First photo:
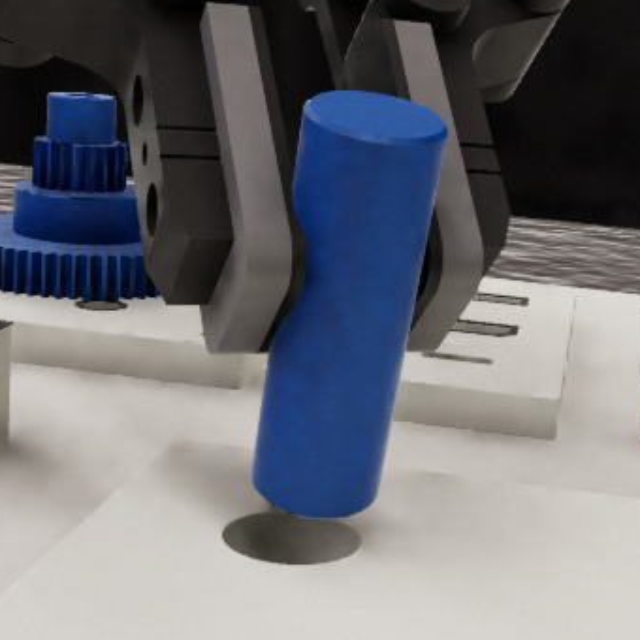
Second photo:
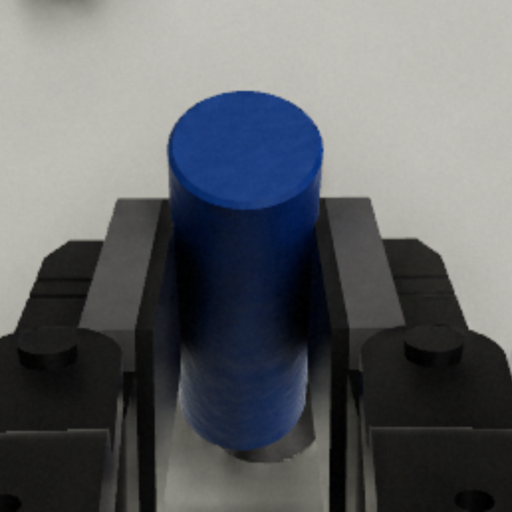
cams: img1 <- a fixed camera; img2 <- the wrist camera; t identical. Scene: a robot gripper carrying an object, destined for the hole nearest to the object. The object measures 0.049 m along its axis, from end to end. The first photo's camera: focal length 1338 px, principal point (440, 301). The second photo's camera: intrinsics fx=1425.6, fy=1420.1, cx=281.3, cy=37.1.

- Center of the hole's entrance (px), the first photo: (292, 535)
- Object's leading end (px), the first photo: (314, 484)
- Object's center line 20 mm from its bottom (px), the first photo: (338, 343)
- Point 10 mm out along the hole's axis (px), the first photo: (298, 458)
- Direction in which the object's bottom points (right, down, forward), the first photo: [-0.18, 0.89, 0.42]
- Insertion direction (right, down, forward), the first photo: [-0.09, 0.98, 0.20]
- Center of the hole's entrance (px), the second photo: (264, 396)
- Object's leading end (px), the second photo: (242, 395)
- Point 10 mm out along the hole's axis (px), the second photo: (265, 374)
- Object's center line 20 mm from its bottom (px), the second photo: (243, 304)
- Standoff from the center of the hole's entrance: 6 mm
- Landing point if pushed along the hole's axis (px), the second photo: (242, 408)
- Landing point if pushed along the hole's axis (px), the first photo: (311, 529)

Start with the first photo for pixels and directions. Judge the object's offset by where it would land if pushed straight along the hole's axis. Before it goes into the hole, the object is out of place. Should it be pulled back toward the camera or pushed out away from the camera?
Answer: Pulled back

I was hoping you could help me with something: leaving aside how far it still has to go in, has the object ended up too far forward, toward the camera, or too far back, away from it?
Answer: back

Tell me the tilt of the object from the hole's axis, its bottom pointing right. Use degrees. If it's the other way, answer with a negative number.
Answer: -4

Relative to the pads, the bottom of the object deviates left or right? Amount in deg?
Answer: 1° right

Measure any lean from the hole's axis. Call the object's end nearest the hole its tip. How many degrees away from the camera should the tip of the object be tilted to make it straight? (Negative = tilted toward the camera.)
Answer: -14°

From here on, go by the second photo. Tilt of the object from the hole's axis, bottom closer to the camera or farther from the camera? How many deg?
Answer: 15° closer

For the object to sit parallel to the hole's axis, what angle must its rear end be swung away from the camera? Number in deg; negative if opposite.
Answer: -15
